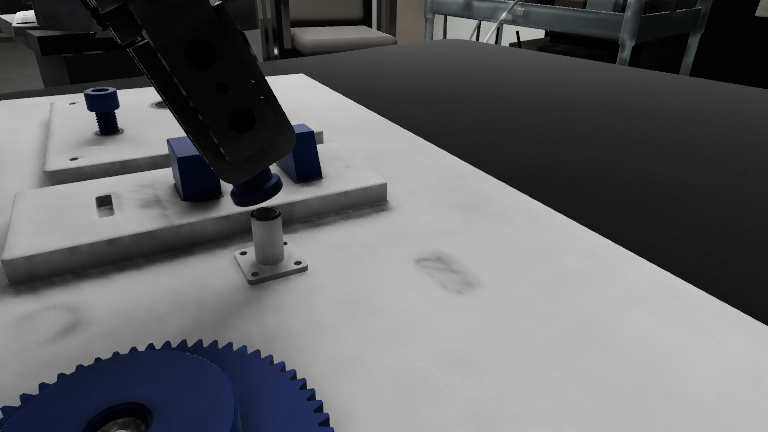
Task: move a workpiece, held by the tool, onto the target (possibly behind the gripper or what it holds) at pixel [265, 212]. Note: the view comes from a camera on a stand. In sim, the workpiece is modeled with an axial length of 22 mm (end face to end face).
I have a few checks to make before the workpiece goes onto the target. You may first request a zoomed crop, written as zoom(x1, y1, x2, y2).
zoom(200, 170, 300, 270)
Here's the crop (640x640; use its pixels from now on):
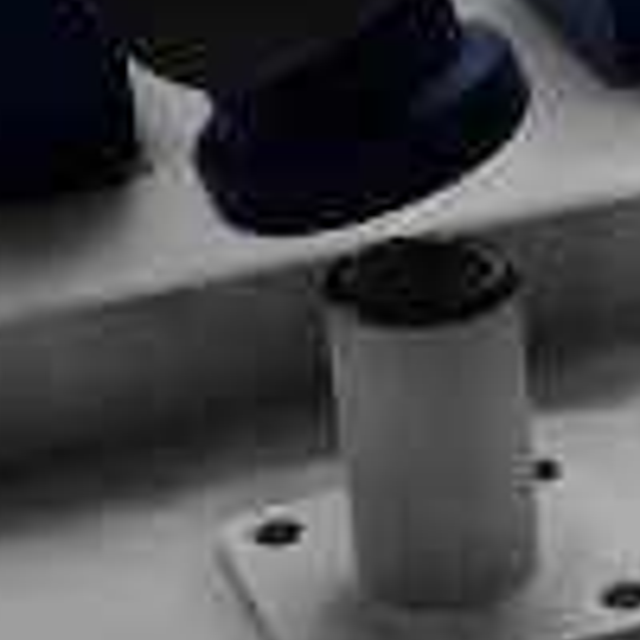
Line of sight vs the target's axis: 63.6 deg
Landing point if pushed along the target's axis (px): (387, 249)
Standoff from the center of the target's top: 4 mm
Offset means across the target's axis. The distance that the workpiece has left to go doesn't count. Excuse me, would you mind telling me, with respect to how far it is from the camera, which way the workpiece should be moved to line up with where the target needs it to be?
Nearer the camera
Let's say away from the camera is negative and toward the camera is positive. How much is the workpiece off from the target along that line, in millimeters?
-3 mm
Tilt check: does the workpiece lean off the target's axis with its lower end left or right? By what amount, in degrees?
16.2 deg right
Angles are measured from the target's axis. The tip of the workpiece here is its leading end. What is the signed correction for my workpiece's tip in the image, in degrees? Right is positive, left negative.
-16.2°
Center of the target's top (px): (420, 273)
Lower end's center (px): (377, 157)
